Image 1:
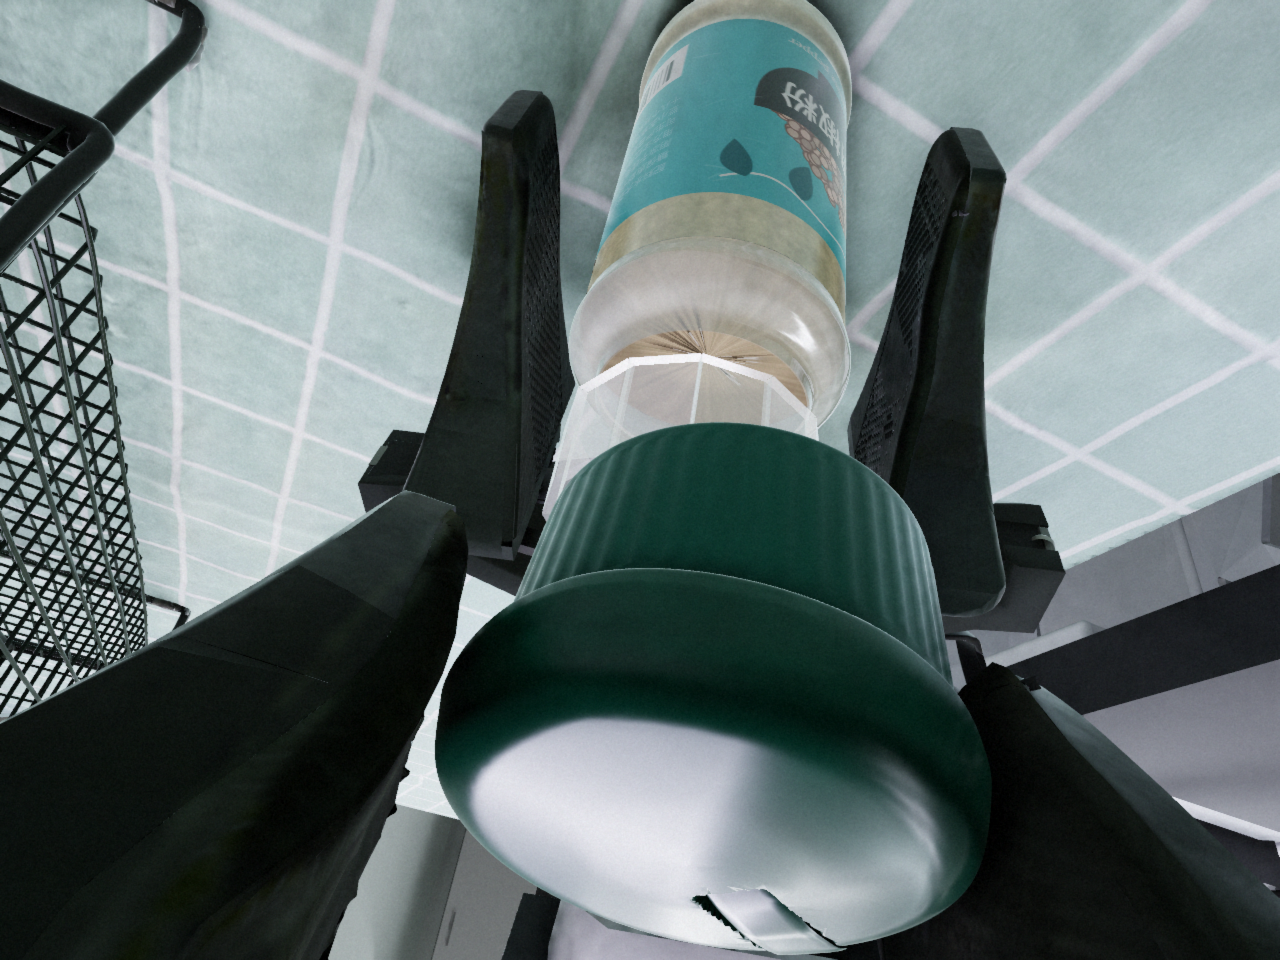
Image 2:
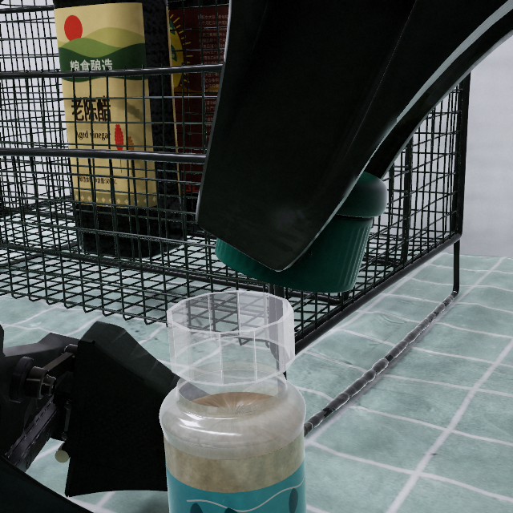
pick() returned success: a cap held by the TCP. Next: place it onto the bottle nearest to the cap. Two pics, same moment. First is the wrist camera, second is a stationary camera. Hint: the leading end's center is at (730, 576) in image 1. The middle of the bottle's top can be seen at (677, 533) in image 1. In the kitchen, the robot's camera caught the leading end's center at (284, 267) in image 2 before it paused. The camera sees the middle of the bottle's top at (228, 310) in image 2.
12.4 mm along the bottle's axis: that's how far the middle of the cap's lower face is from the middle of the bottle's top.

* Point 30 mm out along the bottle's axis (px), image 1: (635, 813)
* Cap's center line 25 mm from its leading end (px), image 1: (694, 861)
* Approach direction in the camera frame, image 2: [0.04, 0.96, 0.26]
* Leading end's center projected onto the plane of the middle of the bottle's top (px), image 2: (286, 317)
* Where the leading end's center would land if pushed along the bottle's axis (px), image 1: (741, 463)

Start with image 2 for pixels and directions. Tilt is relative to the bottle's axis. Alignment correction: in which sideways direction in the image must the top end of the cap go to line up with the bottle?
Left

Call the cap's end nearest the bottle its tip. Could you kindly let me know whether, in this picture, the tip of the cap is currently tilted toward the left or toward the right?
The tip is tilted toward the left.

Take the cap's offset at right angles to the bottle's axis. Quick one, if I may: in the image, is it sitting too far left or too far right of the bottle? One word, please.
right

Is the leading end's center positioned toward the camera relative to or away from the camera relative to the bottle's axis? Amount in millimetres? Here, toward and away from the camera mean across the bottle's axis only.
Toward, 7 mm

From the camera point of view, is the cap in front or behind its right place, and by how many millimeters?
In front, 7 mm
